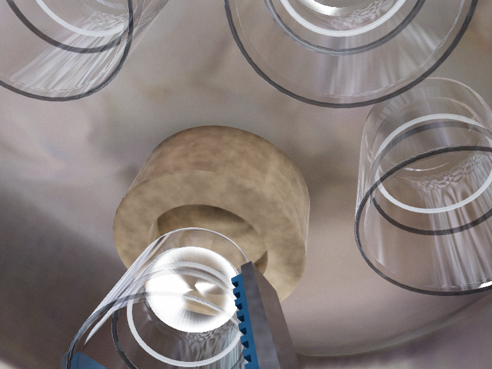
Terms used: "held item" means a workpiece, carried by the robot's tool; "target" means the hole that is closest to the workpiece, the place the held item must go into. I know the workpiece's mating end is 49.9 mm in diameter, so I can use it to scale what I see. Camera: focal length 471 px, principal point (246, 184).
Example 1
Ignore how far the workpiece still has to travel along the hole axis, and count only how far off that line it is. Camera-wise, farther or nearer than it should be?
Farther

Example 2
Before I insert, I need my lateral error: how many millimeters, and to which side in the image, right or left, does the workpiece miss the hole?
0.8 mm, left

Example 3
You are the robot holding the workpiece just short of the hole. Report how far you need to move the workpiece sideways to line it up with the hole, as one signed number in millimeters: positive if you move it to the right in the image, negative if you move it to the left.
+0.8 mm

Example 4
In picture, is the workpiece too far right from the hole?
No

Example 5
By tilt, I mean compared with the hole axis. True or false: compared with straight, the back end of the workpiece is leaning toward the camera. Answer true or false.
true

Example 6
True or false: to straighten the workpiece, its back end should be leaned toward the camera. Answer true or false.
false
